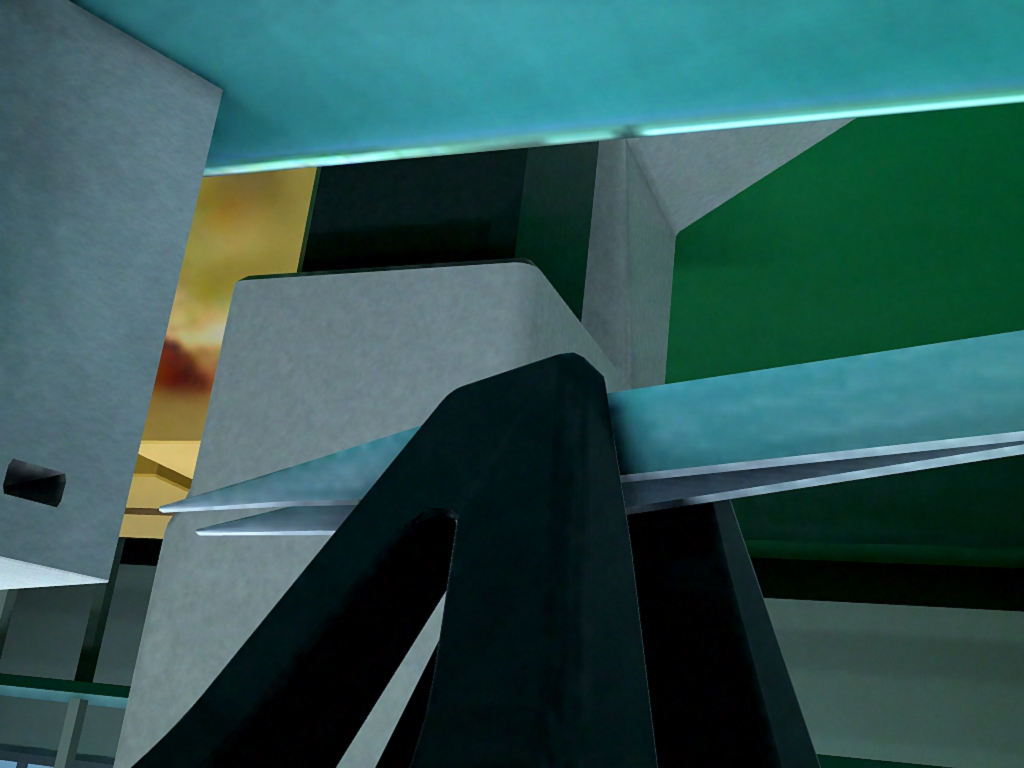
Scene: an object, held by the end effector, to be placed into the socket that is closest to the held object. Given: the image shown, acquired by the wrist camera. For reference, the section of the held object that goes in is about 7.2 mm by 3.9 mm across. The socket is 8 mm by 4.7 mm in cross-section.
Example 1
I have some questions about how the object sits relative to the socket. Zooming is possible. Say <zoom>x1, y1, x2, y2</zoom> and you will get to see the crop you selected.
<zoom>0, 308, 460, 768</zoom>
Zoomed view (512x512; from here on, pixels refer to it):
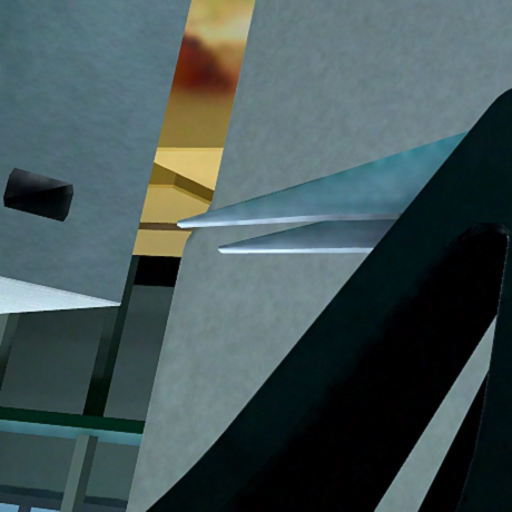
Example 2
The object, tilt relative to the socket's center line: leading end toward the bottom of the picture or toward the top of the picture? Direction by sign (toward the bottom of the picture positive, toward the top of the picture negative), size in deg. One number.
1
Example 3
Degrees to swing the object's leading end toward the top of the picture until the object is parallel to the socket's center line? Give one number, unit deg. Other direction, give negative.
1
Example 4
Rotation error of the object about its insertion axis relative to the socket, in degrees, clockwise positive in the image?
+16
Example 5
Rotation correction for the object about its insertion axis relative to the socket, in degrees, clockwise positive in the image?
-16
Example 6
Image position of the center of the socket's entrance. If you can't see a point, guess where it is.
[39, 195]
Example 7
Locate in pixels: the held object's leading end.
[201, 236]
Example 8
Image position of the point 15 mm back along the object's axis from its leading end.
[286, 223]
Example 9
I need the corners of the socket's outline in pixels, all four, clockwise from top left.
[11, 166], [75, 184], [66, 222], [1, 205]
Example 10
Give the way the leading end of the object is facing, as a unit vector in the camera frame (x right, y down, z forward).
[-0.72, 0.16, 0.67]
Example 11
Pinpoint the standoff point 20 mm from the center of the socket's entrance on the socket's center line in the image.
[121, 178]
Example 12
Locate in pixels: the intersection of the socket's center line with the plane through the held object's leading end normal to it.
[190, 164]
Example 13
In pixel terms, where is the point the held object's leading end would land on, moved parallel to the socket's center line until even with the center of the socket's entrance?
[48, 256]
